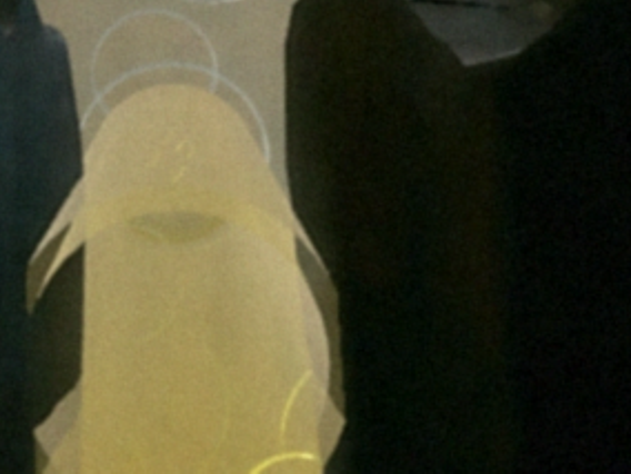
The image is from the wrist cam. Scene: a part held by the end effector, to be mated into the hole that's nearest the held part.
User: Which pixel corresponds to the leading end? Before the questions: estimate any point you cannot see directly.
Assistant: [173, 162]
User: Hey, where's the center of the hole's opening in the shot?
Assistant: [171, 160]
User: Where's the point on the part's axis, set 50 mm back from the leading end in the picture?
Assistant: [174, 262]
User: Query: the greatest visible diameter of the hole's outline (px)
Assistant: 190 px
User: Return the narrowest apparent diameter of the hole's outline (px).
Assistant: 183 px
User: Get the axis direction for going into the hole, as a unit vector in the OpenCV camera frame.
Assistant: [-0.07, -0.12, 0.99]
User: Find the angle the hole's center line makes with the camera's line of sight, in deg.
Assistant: 16°
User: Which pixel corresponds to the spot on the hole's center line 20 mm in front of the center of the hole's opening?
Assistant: [189, 250]
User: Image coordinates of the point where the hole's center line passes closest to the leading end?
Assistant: [174, 172]
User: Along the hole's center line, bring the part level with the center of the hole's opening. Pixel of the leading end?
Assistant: [171, 150]
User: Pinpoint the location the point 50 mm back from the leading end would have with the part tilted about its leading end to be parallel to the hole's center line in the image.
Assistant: [235, 467]
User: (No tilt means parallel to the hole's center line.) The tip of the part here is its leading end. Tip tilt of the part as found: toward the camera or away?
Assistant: As found, the tip is tilted 11° away from the camera.
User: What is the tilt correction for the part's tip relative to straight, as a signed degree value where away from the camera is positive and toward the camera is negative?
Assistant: -11°
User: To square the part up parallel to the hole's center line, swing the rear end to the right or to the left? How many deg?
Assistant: Right, 1°
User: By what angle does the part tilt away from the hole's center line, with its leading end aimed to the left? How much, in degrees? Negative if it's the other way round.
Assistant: -1
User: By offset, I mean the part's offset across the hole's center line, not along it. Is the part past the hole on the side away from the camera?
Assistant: No
